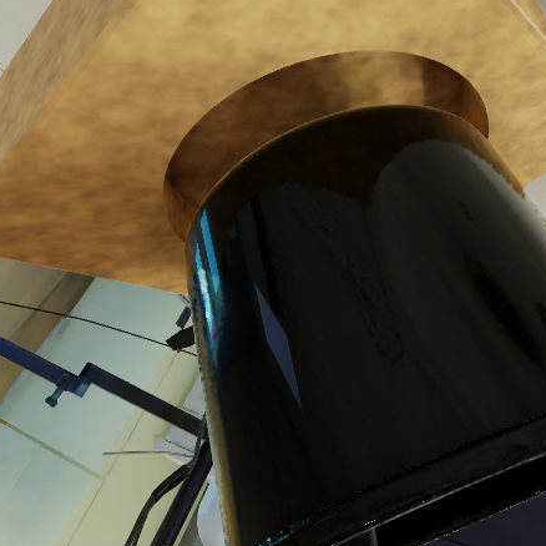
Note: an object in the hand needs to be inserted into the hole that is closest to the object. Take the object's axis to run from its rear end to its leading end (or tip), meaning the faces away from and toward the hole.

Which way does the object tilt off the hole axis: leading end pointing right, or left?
Left

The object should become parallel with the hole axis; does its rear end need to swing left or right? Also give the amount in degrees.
Left, 4°
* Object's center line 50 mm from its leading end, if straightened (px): [417, 448]
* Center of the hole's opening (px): [332, 183]

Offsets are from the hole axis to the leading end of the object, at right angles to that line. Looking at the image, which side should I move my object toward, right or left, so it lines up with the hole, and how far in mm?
Right, 0.6 mm

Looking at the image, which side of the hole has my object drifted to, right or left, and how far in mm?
Left, 0.6 mm
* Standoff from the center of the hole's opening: 8.0 mm
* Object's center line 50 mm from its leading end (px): [436, 442]
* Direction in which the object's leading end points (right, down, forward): [-0.31, -0.72, 0.62]
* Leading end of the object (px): [339, 212]
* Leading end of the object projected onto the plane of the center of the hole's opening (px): [330, 184]
